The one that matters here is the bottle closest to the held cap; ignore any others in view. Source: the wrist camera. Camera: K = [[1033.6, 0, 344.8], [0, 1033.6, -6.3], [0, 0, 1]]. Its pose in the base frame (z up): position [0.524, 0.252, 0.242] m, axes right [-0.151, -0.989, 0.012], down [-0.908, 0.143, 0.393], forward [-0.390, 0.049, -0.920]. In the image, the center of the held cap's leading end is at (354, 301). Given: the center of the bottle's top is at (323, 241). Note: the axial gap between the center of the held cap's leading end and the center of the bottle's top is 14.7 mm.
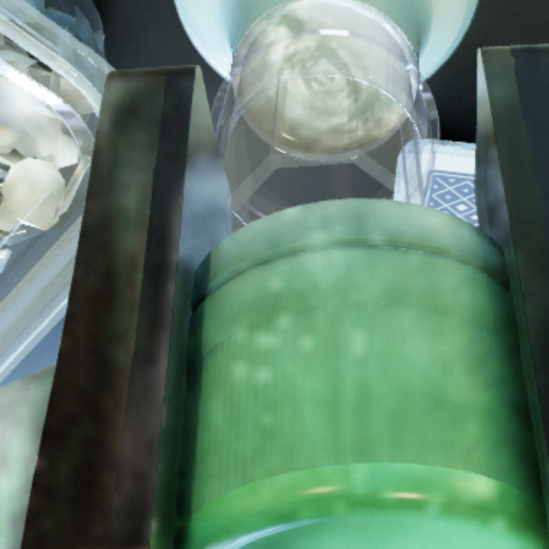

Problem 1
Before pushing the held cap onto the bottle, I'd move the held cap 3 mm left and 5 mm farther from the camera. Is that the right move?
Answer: No. Swing the held cap's back end 17° closer to the camera, pivoting on its leading end. Then make that move, and guide it straight on.
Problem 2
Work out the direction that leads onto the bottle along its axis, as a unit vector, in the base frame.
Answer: [0.00, 0.00, -1.00]
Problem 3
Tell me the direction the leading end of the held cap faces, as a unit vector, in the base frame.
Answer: [0.29, -0.02, -0.96]
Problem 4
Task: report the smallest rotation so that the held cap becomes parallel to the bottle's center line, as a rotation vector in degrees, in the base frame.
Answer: [1, 17, 0]
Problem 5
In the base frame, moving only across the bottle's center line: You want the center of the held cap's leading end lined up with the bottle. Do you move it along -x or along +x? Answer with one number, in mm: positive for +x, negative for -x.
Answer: -5
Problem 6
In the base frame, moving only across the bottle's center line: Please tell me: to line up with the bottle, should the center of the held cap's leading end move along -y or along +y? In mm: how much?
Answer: 3 mm +y
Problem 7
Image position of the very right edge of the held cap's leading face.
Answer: (519, 296)
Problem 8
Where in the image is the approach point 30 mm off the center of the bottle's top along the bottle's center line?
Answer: (319, 521)
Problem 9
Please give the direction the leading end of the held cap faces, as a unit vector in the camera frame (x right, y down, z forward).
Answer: [-0.03, -0.64, 0.77]
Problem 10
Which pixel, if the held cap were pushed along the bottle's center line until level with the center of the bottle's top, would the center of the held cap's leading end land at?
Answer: (350, 193)
